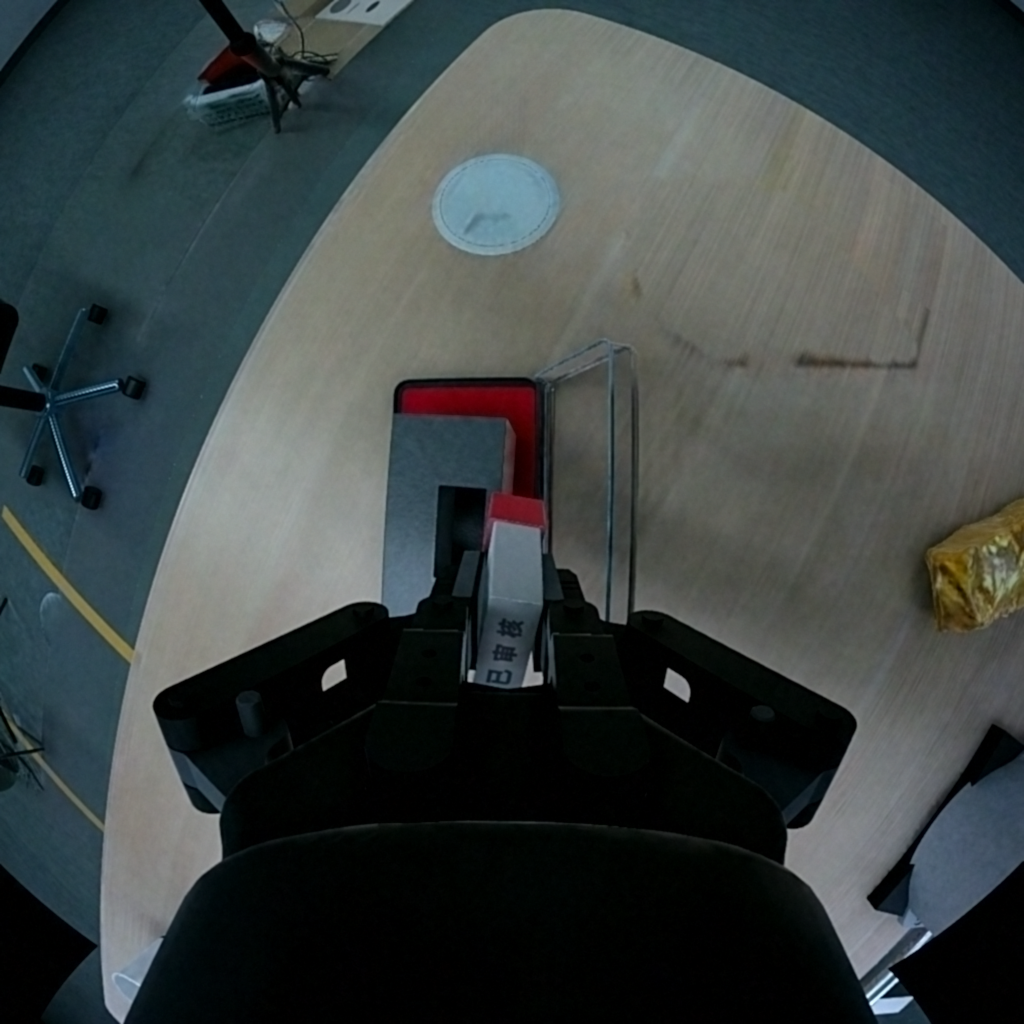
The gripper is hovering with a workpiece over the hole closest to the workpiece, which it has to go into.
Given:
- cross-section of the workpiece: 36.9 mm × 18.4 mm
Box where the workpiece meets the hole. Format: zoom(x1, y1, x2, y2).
zoom(270, 430, 580, 740)
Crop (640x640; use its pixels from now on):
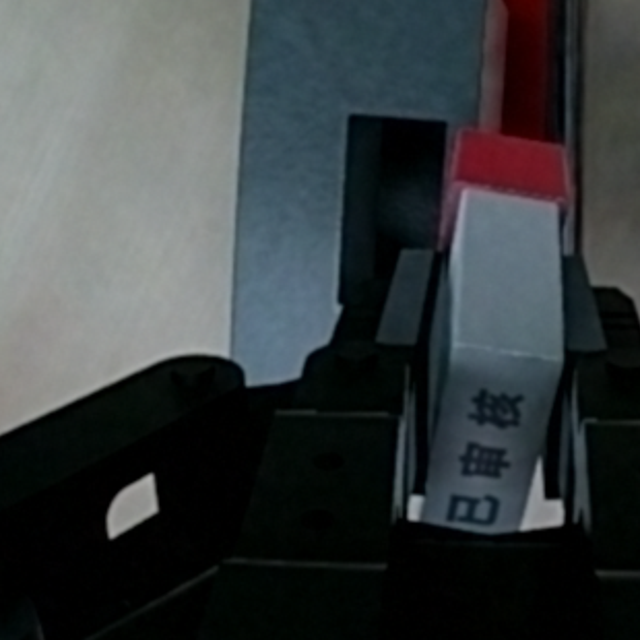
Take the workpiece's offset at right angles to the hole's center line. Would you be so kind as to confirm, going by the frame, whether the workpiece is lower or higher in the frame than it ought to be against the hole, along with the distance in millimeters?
Lower, 2 mm
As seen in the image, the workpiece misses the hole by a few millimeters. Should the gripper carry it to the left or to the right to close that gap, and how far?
To the left, 21 mm
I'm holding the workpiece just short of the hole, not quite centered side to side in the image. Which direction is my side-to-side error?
Rightward.
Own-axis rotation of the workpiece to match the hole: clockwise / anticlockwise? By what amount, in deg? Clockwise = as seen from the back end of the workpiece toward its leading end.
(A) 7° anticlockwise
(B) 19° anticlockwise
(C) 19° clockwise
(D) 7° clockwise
A
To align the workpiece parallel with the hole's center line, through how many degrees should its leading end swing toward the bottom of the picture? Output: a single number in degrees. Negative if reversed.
22
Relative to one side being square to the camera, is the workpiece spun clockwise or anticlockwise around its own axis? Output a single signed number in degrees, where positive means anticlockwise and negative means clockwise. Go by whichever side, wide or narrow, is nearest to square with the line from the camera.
-8
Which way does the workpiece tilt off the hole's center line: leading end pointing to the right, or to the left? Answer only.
left
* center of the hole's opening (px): (390,214)
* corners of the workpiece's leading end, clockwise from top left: (459,127), (564,145), (524,324), (427,308)
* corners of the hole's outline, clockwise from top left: (348,113), (447,119), (434,314), (336,305)
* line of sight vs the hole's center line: 11°
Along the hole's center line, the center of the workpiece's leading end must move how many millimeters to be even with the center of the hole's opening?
Hard to tell from nearly end-on: probably 10 to 32 mm. A side view would settle it.
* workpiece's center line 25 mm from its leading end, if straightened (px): (480,243)
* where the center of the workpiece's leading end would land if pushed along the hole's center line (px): (500,223)
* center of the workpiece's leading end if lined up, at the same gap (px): (375,219)
